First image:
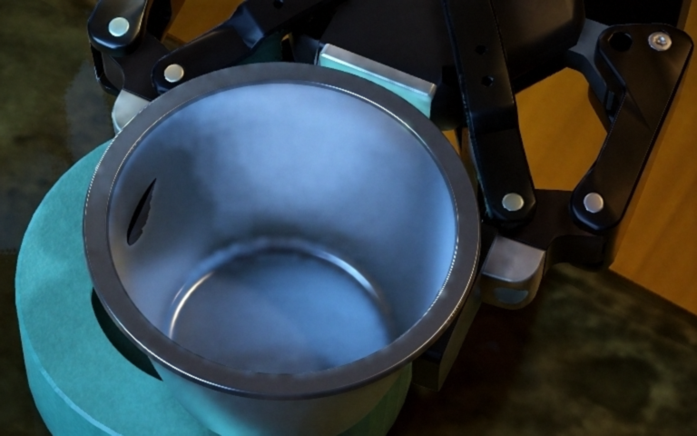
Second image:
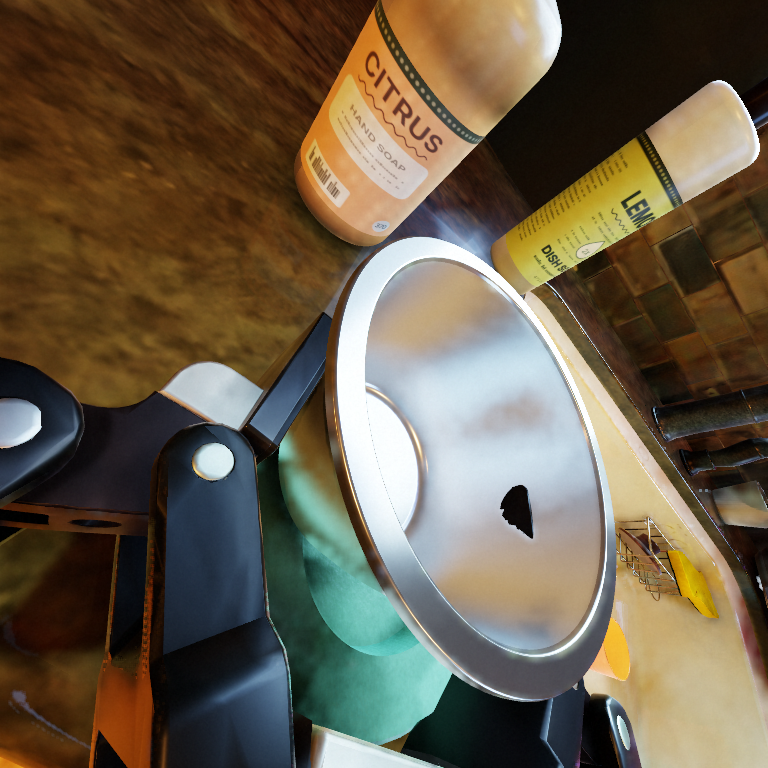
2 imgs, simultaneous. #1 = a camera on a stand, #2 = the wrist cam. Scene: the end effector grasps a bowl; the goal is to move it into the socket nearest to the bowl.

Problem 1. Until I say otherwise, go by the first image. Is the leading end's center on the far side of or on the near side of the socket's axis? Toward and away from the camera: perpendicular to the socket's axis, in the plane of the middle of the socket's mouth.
near side
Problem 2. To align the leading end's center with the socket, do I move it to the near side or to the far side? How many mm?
20.1 mm to the far side
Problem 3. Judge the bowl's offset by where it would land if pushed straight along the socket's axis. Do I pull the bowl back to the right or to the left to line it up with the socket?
left
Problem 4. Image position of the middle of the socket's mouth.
(220, 276)
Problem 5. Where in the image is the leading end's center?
(277, 345)
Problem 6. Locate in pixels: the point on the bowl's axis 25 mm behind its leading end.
(279, 294)
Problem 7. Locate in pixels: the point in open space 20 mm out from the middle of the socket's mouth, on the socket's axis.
(220, 234)
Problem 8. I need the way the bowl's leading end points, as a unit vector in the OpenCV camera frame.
[-0.05, 0.55, 0.84]
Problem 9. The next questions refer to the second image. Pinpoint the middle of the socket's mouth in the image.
(394, 530)
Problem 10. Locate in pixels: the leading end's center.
(361, 463)
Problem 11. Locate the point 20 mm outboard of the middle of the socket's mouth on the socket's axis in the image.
(437, 528)
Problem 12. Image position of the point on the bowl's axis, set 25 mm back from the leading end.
(411, 449)
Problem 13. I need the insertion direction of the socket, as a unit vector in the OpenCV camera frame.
[-0.62, 0.33, 0.71]
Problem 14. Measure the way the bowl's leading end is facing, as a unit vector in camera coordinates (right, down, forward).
[-0.63, 0.33, 0.70]
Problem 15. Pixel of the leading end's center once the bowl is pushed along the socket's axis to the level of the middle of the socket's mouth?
(360, 464)
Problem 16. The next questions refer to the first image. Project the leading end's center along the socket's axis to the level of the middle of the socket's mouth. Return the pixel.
(277, 346)
